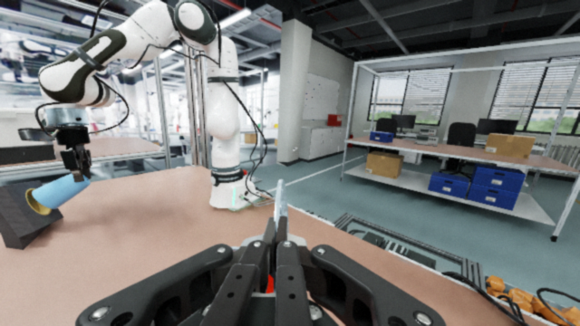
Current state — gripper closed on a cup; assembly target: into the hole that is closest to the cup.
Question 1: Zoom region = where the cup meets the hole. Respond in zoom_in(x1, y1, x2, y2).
zoom_in(0, 150, 110, 260)
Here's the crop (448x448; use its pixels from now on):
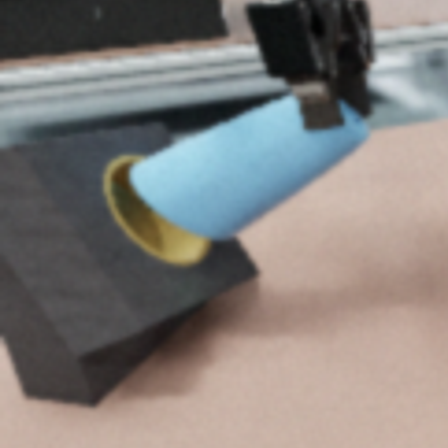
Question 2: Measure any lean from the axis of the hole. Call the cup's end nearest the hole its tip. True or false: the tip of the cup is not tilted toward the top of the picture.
True
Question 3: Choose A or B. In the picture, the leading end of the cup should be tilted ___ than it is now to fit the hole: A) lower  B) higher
B
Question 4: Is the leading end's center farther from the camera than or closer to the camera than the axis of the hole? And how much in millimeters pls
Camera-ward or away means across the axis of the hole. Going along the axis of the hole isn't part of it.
Hard to tell from this view: probably between 1.0 mm farther and 19.0 mm farther. A closer look or another angle would help.
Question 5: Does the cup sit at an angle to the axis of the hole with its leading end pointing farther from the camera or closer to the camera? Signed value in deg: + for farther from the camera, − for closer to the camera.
-1
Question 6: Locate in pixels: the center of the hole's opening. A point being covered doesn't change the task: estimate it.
(160, 209)
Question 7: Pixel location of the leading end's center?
(186, 201)
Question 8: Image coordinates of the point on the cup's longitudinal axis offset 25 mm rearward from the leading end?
(223, 180)
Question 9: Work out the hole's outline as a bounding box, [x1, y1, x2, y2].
[110, 161, 205, 258]
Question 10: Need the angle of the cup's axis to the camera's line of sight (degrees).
68
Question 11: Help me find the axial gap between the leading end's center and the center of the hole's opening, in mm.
11.5
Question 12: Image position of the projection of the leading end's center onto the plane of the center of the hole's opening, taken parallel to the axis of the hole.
(165, 208)
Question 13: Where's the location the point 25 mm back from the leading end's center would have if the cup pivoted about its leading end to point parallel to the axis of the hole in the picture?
(228, 186)
